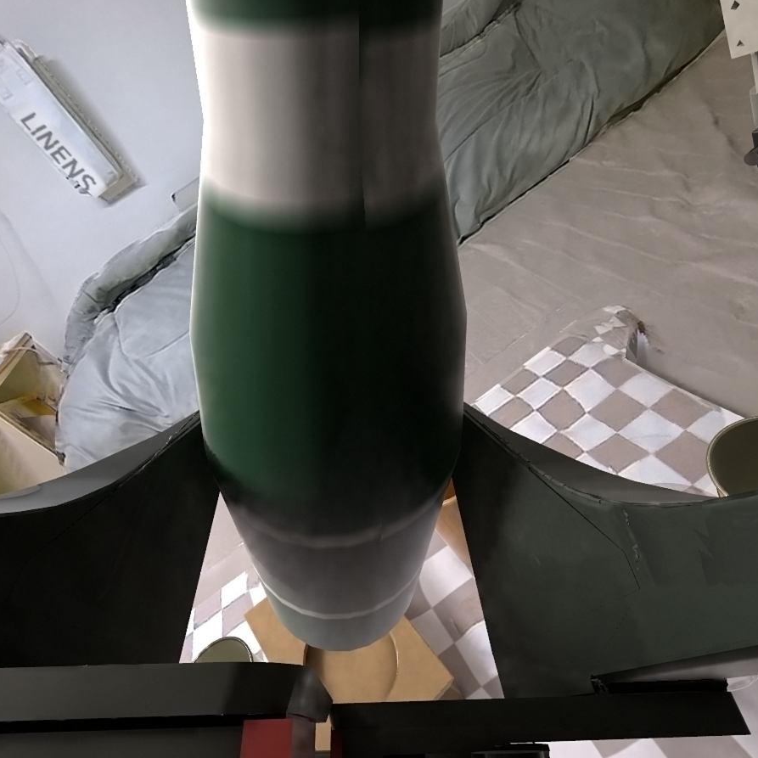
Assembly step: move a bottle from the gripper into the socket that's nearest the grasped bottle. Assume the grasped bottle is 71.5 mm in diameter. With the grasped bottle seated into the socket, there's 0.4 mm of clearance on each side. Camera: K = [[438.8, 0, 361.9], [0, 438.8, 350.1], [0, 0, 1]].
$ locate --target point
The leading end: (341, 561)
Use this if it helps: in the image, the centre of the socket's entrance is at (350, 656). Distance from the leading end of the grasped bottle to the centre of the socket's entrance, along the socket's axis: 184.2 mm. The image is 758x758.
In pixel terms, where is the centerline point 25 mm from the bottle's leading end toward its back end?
(340, 540)

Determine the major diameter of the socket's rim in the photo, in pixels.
113

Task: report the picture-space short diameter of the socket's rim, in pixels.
95

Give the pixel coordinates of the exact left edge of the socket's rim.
(303, 656)

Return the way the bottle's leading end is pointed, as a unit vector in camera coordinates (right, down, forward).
[-0.02, 0.70, 0.71]

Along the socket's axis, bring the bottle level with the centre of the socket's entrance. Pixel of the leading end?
(352, 663)

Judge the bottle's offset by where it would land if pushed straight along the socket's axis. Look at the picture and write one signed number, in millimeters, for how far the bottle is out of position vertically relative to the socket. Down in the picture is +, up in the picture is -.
+4.3 mm

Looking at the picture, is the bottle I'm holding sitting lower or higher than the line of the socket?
lower

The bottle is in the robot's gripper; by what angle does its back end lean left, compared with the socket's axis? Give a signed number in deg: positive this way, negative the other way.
-2

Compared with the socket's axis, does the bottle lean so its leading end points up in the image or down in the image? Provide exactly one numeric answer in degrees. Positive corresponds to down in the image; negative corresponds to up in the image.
-3
